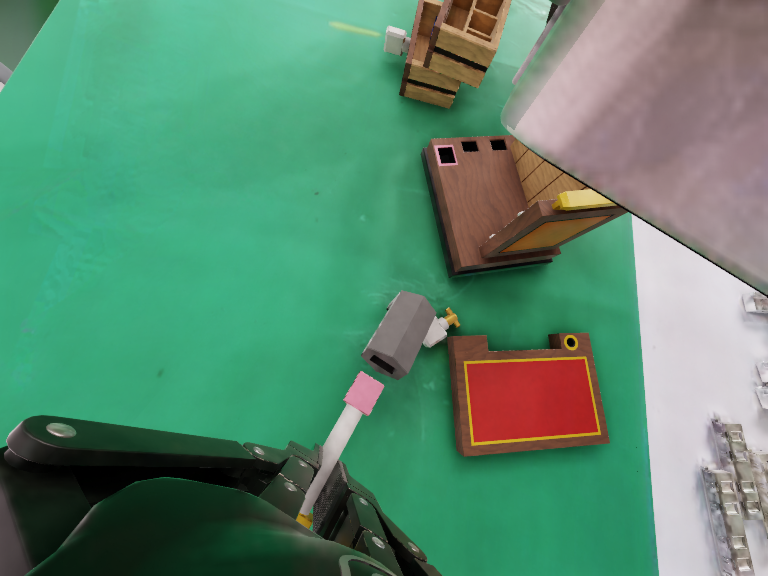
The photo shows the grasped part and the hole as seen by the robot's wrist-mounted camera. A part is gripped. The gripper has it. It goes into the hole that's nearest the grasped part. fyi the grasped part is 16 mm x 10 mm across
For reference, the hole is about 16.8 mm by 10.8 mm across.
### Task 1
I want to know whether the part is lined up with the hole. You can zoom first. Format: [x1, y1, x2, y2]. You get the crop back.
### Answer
[320, 320, 470, 470]
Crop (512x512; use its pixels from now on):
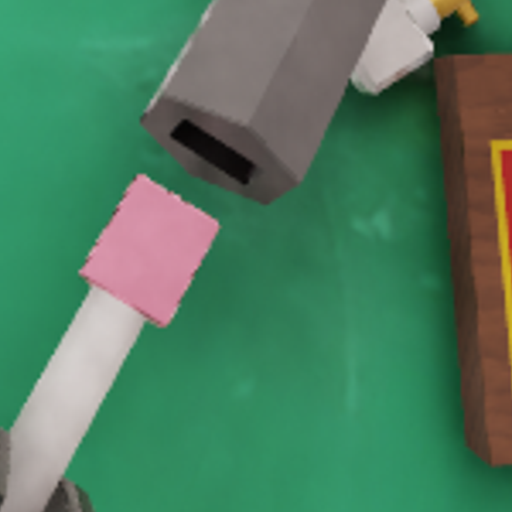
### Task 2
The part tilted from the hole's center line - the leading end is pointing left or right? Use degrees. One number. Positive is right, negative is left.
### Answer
0
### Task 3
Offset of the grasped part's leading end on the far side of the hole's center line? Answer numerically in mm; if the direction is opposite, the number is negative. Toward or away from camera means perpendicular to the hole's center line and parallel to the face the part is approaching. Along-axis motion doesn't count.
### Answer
-0.6
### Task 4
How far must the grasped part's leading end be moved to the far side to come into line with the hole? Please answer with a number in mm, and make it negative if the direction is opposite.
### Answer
0.6
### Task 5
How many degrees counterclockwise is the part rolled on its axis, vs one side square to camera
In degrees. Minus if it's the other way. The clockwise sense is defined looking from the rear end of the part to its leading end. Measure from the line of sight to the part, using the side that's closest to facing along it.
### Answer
-3
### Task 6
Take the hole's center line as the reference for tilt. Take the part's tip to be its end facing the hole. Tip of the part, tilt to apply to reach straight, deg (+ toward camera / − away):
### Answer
-10°
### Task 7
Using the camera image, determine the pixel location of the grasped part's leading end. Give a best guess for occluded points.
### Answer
[176, 200]
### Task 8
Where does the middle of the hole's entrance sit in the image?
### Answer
[216, 153]
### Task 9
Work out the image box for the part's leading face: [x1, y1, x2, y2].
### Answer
[132, 171, 221, 228]
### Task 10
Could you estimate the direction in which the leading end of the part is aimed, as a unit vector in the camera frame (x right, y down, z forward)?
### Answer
[0.48, -0.76, 0.43]
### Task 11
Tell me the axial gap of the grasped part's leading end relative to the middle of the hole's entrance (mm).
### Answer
11.1
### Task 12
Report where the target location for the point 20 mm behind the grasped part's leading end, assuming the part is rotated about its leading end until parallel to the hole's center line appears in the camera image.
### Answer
[115, 311]
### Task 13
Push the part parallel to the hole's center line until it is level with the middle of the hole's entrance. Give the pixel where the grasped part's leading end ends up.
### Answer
[206, 145]
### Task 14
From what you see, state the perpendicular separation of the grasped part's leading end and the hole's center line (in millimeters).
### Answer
2.2
